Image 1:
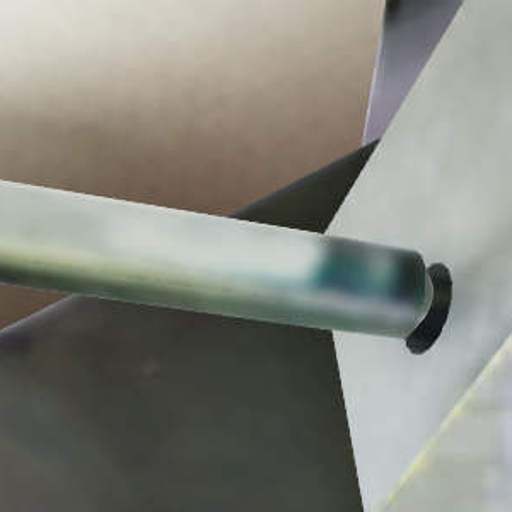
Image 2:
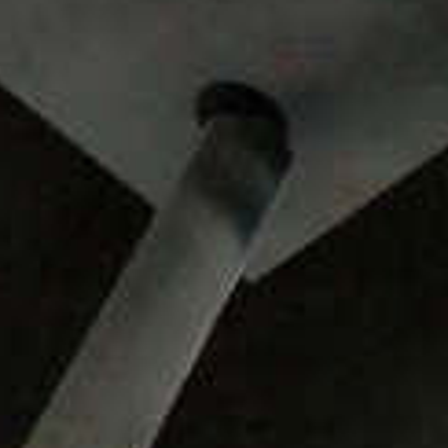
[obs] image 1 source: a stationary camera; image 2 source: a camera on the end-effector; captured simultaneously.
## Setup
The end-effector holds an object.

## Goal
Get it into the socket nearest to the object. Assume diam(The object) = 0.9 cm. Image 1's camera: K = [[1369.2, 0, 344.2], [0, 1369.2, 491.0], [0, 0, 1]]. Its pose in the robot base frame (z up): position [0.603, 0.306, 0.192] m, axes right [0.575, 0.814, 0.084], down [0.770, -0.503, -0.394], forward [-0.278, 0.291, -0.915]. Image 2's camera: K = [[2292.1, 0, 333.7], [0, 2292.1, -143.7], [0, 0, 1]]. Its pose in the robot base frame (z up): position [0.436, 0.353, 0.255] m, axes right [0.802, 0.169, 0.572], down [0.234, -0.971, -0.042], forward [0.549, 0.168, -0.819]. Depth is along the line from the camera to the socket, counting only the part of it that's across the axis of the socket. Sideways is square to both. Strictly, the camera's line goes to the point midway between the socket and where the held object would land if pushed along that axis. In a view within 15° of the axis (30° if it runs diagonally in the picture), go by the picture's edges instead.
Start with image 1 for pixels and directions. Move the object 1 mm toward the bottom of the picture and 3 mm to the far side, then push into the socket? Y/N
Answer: No. Tilt the object's rear end 7° toward the top of the picture and 3° to the near side, pivoting on its leading end. Then make that move, and slide it straight in.
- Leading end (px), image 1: (424,297)
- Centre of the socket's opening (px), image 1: (427,308)
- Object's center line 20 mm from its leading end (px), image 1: (235,268)
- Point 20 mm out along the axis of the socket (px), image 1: (250,258)
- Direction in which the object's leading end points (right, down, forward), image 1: [0.93, 0.09, 0.36]
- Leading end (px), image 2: (258,131)
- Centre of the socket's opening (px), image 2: (241,119)
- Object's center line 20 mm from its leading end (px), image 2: (167,298)
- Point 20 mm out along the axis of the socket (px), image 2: (159,270)
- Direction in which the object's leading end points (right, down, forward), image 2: [0.38, -0.66, 0.64]
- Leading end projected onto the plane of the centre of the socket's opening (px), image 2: (265,118)
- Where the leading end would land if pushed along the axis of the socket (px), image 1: (440,302)

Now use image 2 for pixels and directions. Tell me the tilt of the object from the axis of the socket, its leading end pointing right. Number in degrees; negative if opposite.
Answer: 0
